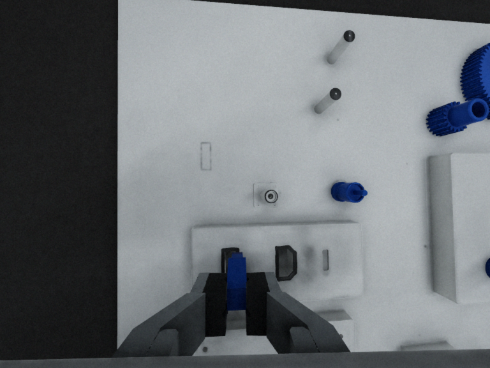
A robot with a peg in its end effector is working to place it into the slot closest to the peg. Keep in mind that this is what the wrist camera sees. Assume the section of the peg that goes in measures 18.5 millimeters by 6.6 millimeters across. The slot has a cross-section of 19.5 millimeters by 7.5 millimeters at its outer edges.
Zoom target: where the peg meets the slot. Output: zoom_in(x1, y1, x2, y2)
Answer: zoom_in(210, 220, 310, 320)
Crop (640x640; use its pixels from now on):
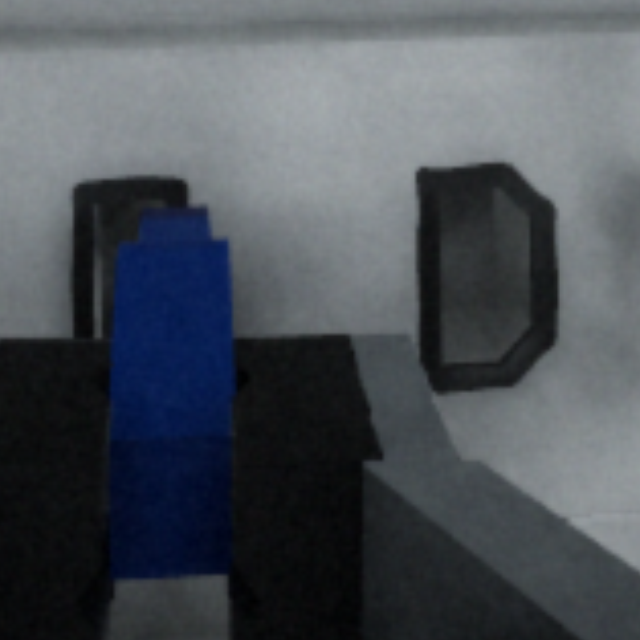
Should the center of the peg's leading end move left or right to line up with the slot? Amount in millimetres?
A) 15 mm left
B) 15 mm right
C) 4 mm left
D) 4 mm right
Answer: C
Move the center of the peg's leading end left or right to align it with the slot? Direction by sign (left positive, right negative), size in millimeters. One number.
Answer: 4
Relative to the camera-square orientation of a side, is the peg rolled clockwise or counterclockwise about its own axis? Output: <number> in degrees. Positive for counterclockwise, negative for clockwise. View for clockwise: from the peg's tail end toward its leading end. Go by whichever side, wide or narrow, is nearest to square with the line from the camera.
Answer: 1.8
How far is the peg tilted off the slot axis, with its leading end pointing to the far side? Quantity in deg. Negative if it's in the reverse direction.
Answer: -1.2
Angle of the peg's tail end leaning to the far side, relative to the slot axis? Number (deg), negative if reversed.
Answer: 1.2
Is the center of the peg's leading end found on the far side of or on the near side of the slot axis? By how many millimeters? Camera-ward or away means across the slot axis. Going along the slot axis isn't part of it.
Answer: 2 mm to the near side
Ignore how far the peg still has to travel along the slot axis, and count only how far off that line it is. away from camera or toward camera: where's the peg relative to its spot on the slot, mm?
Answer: toward camera, 2 mm
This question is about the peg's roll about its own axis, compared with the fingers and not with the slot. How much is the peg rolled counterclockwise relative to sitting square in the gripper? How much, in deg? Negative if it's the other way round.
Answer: 1.6
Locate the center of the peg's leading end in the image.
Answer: [176, 302]
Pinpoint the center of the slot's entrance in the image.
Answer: [131, 297]
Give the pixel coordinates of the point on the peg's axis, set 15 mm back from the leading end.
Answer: [175, 402]
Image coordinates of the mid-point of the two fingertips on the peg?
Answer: [174, 412]
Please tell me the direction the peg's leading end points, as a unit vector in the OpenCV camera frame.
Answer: [-0.04, 0.00, 1.00]
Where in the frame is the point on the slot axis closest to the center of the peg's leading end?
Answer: [130, 327]
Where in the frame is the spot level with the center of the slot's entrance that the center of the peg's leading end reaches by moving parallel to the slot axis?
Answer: [174, 273]
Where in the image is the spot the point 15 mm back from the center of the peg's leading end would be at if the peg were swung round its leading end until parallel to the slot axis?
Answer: [182, 398]
